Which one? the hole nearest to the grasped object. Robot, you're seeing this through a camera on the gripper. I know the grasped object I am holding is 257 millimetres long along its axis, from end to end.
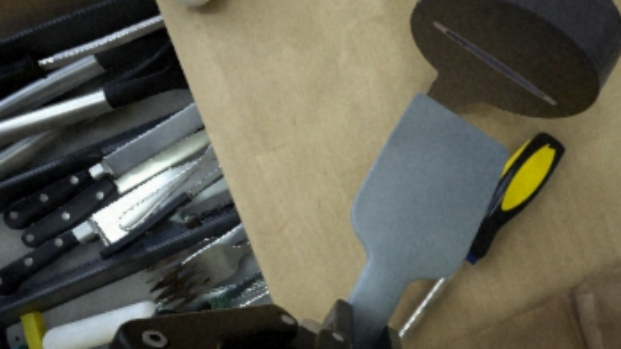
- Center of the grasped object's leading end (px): (465, 120)
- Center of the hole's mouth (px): (496, 64)
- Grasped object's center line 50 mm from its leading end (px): (420, 210)
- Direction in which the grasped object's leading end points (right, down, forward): [0.46, -0.86, 0.22]
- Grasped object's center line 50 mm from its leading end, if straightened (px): (413, 211)
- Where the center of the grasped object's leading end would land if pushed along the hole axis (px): (497, 64)

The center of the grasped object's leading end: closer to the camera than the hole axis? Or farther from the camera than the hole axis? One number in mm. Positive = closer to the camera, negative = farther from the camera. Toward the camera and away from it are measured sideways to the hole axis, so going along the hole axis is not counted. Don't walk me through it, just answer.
0.4

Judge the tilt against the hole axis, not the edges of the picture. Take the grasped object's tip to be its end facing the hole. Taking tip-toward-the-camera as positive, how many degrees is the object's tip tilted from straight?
-11 degrees

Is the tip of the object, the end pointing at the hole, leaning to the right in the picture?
No

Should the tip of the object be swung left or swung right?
It should be swung right.
